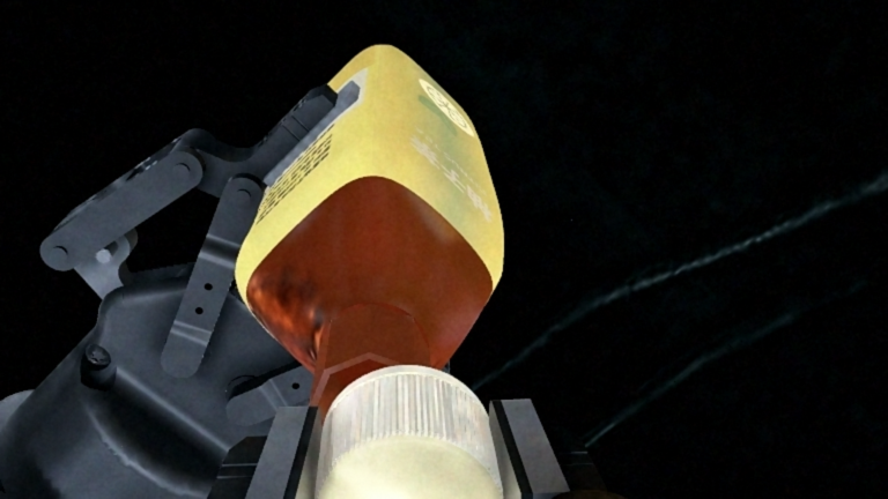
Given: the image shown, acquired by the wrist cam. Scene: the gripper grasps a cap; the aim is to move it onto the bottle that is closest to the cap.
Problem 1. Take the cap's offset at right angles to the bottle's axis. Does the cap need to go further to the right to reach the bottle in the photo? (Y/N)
N

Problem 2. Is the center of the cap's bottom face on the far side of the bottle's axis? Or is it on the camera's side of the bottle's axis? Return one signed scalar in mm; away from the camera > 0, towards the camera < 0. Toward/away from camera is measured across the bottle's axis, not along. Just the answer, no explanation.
-3.7

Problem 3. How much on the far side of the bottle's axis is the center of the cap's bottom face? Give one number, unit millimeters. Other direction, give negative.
-3.7

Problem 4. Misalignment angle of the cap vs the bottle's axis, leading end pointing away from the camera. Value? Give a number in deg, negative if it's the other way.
+7

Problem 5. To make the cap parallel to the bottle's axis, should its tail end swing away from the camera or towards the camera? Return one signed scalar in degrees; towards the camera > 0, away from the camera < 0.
-7

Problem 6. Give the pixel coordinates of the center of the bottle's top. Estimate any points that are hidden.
(371, 407)

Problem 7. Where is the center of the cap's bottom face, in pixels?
(408, 441)

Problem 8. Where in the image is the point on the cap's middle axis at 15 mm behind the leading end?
(409, 486)

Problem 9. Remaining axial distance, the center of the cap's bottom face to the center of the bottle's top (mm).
17.0 mm

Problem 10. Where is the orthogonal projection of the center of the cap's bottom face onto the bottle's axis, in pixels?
(369, 459)

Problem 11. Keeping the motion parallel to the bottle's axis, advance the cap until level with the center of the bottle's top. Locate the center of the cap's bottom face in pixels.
(406, 390)
